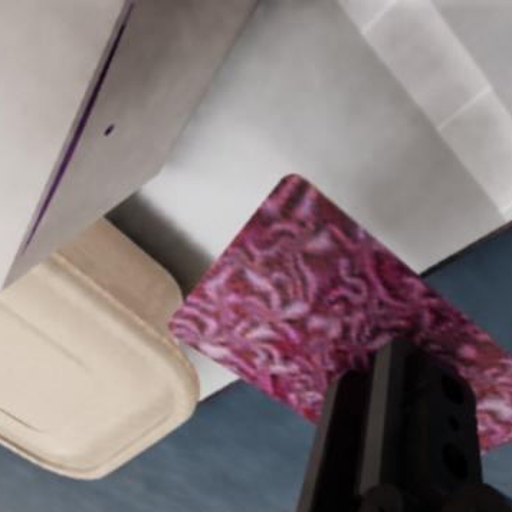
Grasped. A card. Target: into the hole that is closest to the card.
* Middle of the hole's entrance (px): [71, 149]
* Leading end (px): [219, 256]
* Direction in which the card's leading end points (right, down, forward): [-0.76, -0.59, -0.29]
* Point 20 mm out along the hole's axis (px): [160, 214]
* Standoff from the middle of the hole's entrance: 3.44 cm
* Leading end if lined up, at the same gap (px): [219, 256]
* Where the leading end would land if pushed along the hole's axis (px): [73, 152]
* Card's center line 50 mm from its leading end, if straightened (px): [389, 379]
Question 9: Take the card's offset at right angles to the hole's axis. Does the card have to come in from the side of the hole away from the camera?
Yes
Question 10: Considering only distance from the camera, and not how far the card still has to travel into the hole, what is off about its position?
It is too far from the camera
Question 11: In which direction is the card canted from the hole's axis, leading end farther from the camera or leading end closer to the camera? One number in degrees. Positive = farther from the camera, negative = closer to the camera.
0
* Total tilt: 0 degrees
